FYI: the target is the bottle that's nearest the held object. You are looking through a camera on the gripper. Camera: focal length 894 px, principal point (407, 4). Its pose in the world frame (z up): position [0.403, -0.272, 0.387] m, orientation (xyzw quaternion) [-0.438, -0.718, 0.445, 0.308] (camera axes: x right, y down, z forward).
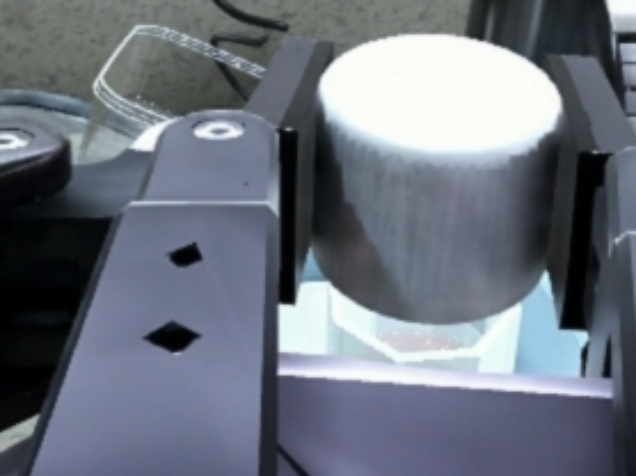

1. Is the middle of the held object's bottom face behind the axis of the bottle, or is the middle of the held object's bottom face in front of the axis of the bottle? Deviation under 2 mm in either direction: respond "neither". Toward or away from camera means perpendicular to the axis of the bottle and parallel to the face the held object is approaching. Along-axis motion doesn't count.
behind
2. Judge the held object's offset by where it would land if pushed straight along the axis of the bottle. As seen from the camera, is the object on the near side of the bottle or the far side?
far
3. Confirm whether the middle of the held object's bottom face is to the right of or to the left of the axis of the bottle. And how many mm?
0 mm
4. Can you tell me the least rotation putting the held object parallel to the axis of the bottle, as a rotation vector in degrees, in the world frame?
[1, 0, 0]
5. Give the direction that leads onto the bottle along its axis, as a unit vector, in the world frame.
[0.00, 0.00, -1.00]
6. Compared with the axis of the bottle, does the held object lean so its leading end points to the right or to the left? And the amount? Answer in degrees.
0 degrees
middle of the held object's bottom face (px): (428, 239)
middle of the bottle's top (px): (423, 287)
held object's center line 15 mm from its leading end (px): (436, 146)
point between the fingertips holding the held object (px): (435, 107)
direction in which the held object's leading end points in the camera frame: [-0.06, 0.91, 0.42]
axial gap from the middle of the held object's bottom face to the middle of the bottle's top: 6 mm
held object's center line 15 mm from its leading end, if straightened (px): (436, 146)
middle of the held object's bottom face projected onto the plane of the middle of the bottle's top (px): (426, 274)
